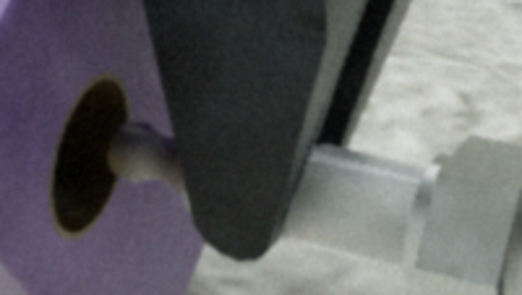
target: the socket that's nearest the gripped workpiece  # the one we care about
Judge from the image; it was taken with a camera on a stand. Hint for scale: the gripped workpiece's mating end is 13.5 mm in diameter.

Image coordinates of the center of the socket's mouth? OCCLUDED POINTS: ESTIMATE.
[91, 156]
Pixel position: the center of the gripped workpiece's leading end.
[122, 148]
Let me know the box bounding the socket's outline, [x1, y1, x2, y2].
[52, 79, 127, 233]
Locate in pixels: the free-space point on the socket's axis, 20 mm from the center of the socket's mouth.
[277, 207]
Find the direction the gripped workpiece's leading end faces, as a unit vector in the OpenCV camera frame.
[-0.94, -0.23, 0.23]
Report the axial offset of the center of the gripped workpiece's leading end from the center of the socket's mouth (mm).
1.4
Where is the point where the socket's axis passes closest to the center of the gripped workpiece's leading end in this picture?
[105, 160]
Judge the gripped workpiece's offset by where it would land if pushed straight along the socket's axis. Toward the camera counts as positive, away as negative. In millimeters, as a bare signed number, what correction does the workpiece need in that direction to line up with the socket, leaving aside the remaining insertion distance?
3.7
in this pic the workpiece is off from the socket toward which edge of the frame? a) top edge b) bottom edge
a
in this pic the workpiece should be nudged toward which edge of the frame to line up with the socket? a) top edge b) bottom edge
b
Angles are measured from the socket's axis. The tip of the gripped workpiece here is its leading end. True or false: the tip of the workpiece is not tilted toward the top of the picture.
True
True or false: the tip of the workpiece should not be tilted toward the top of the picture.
False
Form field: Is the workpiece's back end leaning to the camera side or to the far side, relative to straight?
The back end leans 7° to the camera side.
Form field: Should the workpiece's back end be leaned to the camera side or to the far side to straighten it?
The back end should be leaned 7° to the far side.
